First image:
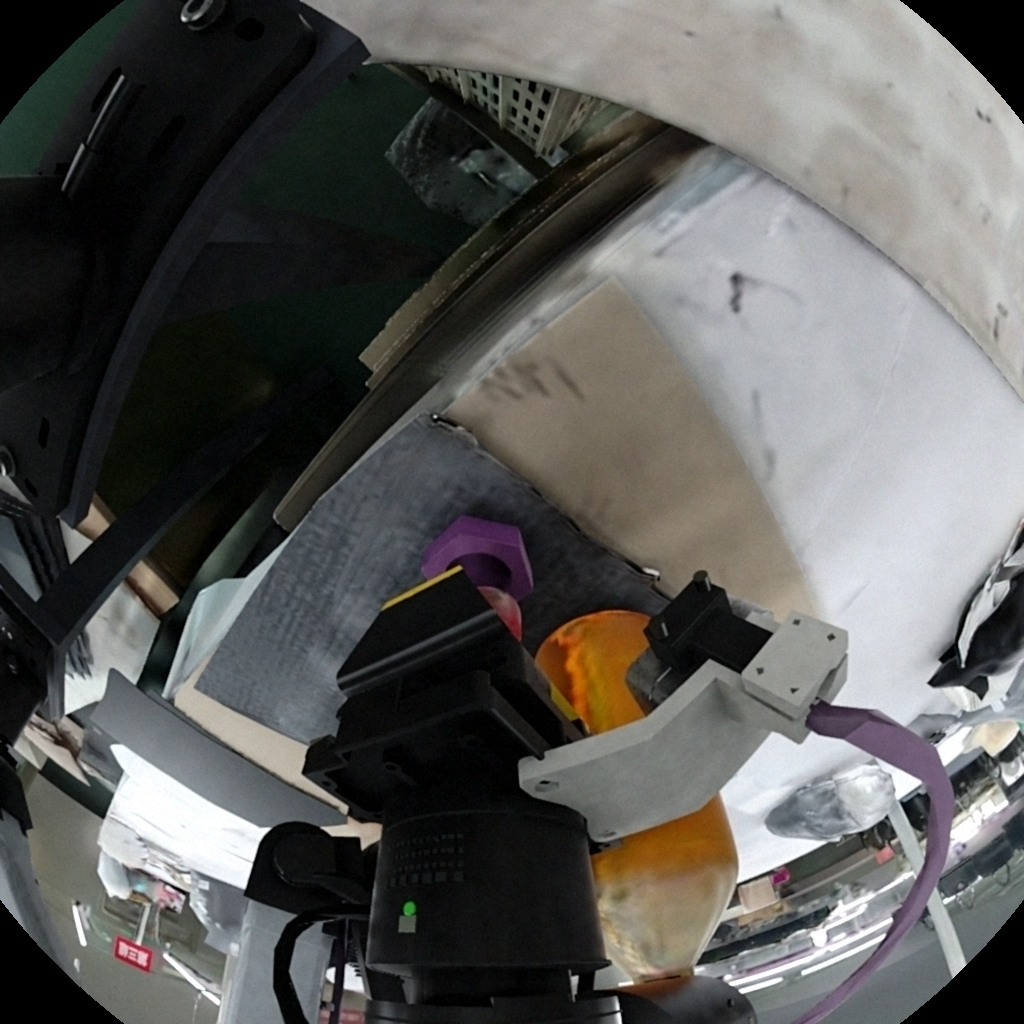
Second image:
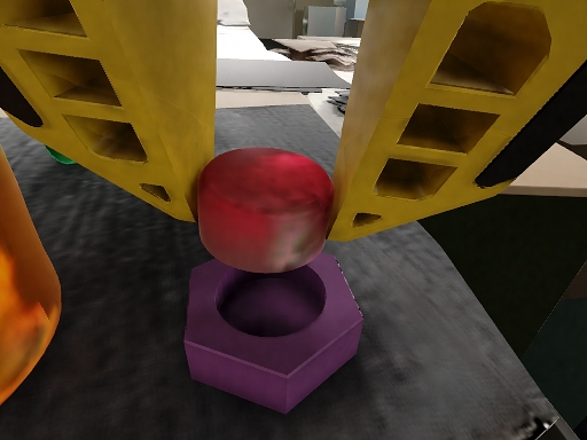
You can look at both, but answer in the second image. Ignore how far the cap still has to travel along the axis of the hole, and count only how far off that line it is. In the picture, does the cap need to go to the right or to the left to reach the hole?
It needs to go to the right.
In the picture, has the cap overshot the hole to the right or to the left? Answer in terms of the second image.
It has overshot to the left.
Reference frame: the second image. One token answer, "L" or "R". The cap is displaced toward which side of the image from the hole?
L
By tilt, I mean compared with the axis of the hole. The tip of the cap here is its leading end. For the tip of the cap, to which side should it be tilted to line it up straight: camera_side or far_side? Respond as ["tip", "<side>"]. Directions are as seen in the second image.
["tip", "camera_side"]
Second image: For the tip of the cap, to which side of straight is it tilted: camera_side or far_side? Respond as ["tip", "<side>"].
["tip", "far_side"]
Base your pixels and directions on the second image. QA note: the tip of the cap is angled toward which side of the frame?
Left
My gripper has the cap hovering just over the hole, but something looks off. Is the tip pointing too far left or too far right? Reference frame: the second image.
Too far left.
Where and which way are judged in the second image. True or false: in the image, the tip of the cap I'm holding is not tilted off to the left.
False
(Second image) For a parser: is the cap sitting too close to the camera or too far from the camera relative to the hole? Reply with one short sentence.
It is too close to the camera.
